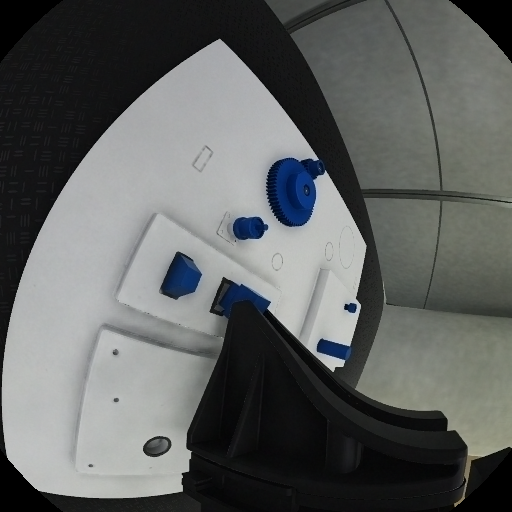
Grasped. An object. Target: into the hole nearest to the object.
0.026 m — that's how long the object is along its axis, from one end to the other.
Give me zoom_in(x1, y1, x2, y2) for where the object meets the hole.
zoom_in(170, 240, 270, 340)
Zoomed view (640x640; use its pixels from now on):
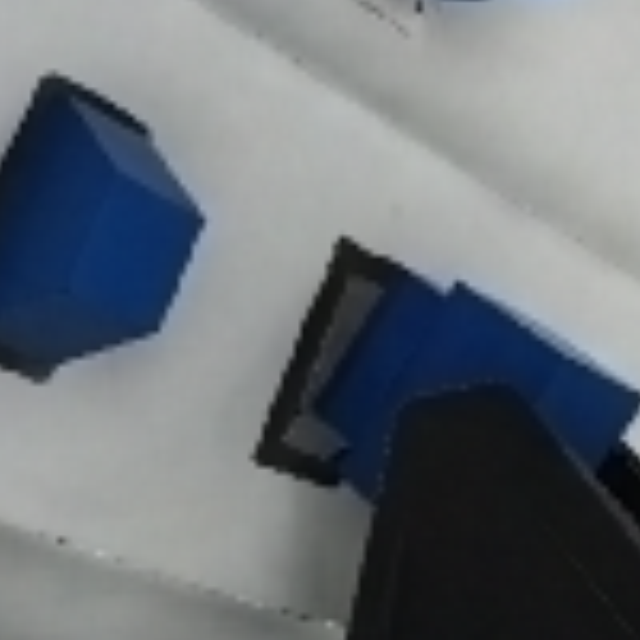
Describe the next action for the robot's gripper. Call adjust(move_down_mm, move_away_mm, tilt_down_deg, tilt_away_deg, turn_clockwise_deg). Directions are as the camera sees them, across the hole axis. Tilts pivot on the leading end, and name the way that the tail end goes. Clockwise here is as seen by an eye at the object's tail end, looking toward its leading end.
adjust(3.1, -0.5, -16, 0, 0)
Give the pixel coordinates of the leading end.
(382, 349)
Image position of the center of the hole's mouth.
(352, 372)
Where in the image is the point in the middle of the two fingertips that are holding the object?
(507, 413)
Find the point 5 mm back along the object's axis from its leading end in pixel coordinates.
(409, 371)
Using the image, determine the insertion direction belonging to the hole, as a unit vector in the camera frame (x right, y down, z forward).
[-0.71, -0.05, 0.70]
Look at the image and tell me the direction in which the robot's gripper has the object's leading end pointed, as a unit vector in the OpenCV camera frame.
[-0.61, -0.30, 0.73]
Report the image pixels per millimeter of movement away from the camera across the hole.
7.8
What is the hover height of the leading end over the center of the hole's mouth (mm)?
2.8 mm
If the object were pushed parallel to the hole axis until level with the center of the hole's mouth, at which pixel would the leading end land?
(365, 344)
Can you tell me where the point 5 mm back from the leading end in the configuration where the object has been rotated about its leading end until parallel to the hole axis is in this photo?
(414, 358)
